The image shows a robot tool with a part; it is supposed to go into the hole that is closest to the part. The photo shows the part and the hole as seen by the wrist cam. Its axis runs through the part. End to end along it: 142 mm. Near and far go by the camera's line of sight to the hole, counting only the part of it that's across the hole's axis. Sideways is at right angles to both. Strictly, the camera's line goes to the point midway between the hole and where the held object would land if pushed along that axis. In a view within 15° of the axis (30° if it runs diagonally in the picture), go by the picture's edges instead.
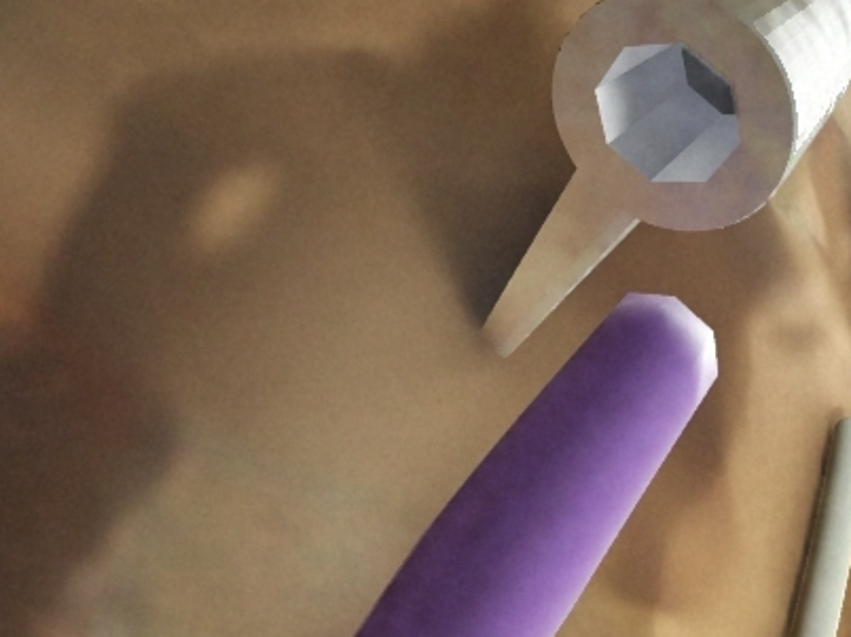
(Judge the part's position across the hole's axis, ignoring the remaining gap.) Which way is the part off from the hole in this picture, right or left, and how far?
Right, 14.6 mm
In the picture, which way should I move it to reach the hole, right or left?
left
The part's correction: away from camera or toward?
Toward the camera.
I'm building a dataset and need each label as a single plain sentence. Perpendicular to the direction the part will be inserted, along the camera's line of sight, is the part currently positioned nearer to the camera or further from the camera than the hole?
It is positioned further from the camera.
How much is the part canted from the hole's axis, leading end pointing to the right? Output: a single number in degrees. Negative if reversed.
0
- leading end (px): (660, 345)
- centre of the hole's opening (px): (666, 115)
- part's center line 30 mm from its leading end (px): (503, 558)
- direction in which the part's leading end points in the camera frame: [0.50, -0.61, 0.61]
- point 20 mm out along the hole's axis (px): (561, 198)
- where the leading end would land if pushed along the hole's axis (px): (682, 316)
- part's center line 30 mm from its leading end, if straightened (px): (501, 558)
